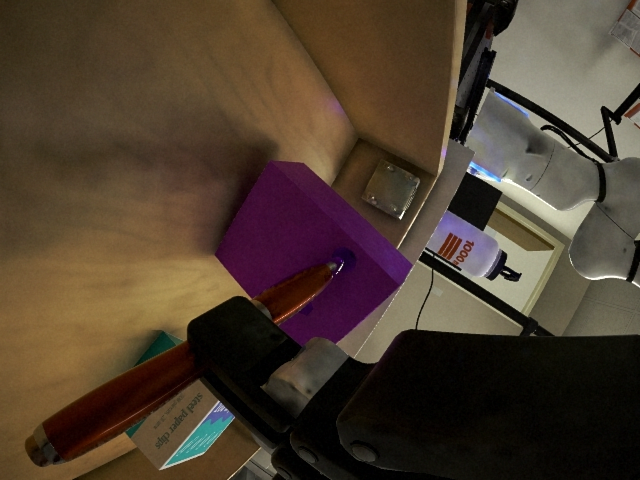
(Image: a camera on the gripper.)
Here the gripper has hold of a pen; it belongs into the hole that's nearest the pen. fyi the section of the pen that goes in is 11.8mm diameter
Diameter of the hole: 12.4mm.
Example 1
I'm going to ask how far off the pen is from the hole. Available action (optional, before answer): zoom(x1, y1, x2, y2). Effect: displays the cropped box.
zoom(260, 200, 370, 310)
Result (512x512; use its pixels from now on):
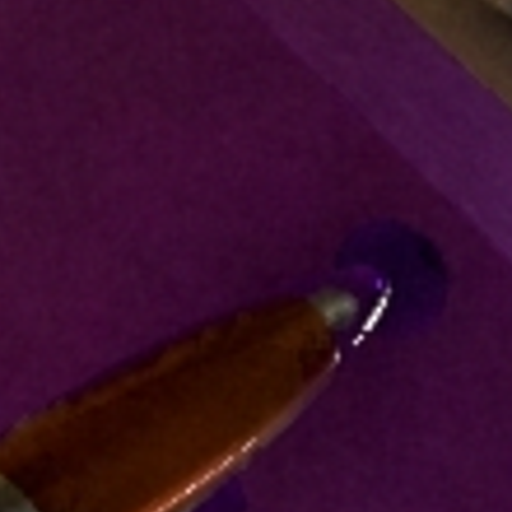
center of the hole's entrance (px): (389,280)
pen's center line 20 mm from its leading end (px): (260,361)
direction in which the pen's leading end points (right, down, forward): [0.55, -0.28, 0.78]
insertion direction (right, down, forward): [0.45, -0.18, 0.88]
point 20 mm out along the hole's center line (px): (303,335)
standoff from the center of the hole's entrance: 0.0021 m
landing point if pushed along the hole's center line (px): (383,279)
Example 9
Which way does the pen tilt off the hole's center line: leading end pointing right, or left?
right
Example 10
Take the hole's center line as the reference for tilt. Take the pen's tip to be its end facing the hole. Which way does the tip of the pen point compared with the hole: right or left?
Right
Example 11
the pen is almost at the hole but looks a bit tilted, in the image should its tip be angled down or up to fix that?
its tip should be angled down.
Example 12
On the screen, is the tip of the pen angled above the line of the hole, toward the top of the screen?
Yes
